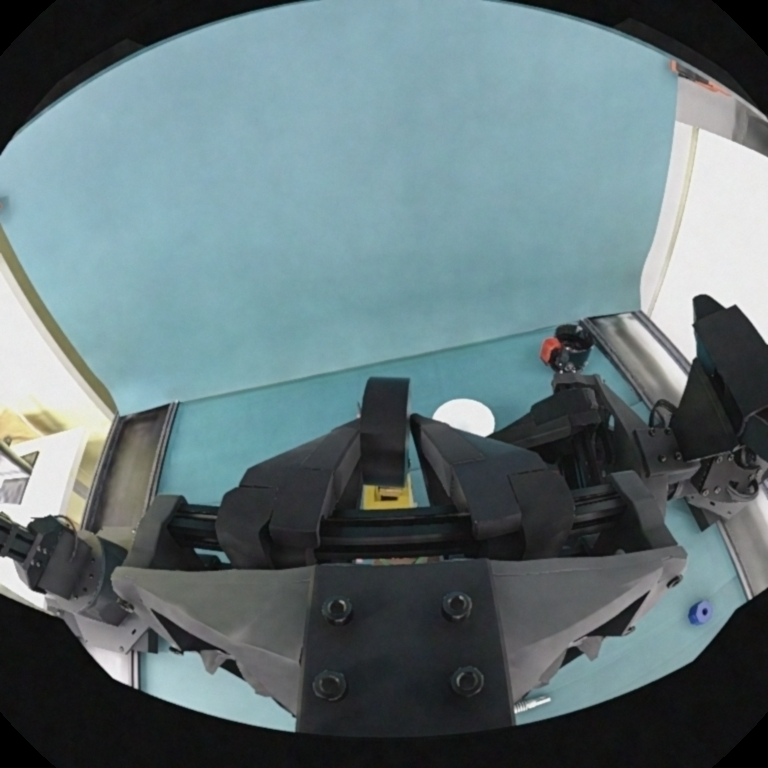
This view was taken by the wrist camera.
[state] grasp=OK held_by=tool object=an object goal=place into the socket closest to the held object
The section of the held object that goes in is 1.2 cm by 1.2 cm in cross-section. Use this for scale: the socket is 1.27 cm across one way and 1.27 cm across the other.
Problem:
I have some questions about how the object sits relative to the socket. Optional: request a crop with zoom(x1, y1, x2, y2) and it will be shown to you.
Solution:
zoom(350, 430, 450, 530)
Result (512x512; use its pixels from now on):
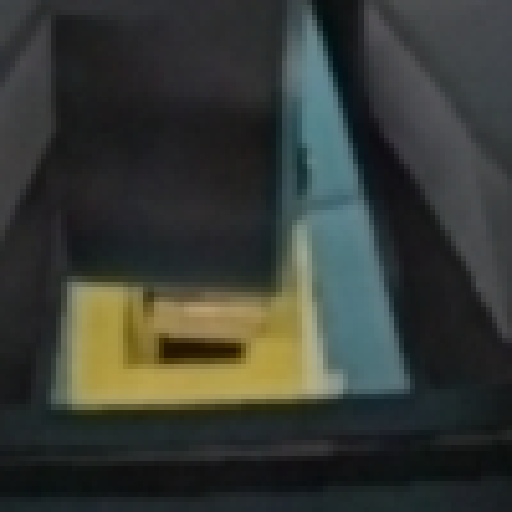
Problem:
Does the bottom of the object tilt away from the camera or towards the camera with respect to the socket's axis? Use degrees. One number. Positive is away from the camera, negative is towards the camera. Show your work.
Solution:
Bottom at (216, 300)
50 mm back along its center line: (197, 14)
If it were straight, that would be at (154, 51)
The difference has a component of 27.6 px away from the camera
At about 9.28 px/mm, that's 27.6 / 9.28 = 3.0 mm
Its top leans asin(3.0 / 50) = 3° that way, so its bottom points towards the camera
Final answer: -3
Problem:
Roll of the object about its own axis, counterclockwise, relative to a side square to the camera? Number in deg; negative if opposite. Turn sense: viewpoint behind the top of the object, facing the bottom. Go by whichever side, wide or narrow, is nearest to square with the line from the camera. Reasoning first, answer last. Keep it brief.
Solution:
Across its bottom, its midline runs from (166, 297) to (265, 303)
Square to the camera, that would run from (166, 303) to (266, 297)
So it's rolled about 9° clockwise
Final answer: -9
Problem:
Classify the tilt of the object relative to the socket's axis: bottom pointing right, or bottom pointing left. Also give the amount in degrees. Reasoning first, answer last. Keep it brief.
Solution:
Bottom at (216, 300)
50 mm back along its center line: (197, 14)
If it were straight, that would be at (154, 51)
The difference has a component of 52.2 px right
At about 11.38 px/mm, that's 52.2 / 11.38 = 4.6 mm
Its top leans asin(4.6 / 50) = 5° that way, so its bottom points left
Final answer: Left, 5°
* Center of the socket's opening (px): (187, 309)
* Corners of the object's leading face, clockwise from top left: (172, 255), (269, 261), (261, 346), (160, 339)
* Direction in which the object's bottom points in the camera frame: [0.05, 0.74, 0.67]
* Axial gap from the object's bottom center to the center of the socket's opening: 5.3 mm
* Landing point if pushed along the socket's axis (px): (221, 320)
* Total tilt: 6°
